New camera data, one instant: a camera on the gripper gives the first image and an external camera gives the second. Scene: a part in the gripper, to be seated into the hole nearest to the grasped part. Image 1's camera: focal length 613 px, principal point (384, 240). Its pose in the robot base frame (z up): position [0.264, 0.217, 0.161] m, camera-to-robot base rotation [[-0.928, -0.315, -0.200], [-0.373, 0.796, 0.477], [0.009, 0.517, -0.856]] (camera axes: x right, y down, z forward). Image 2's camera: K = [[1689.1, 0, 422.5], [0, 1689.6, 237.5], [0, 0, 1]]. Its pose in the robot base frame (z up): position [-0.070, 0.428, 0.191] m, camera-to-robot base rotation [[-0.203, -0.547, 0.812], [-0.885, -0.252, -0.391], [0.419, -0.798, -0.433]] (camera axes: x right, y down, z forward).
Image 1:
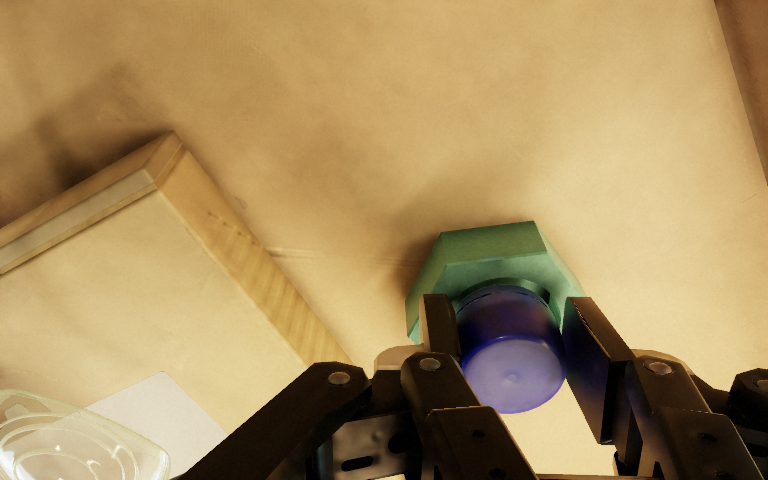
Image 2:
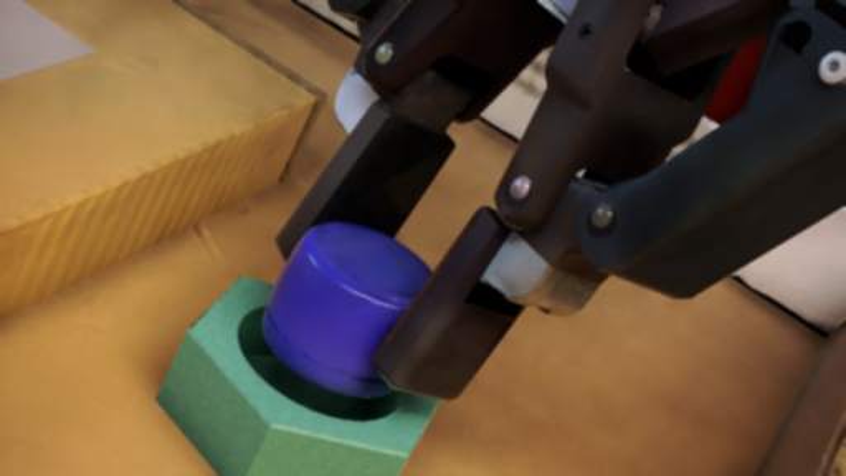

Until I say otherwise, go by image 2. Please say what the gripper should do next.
Shift the part 2 mm to the near side. Then guide it straight in.
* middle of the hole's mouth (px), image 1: (500, 326)
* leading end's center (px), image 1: (499, 325)
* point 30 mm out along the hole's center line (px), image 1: (521, 402)
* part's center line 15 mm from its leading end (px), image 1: (507, 360)
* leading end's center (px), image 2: (331, 350)
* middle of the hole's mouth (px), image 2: (321, 361)
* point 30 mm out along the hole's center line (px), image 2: (384, 238)
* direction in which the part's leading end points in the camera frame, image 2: [-0.41, 0.81, 0.41]
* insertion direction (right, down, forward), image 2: [-0.42, 0.80, 0.43]
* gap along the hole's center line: 2 mm
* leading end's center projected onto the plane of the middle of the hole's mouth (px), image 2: (327, 358)
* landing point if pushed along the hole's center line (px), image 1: (498, 321)

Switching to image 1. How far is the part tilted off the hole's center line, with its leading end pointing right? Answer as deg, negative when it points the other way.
1.1
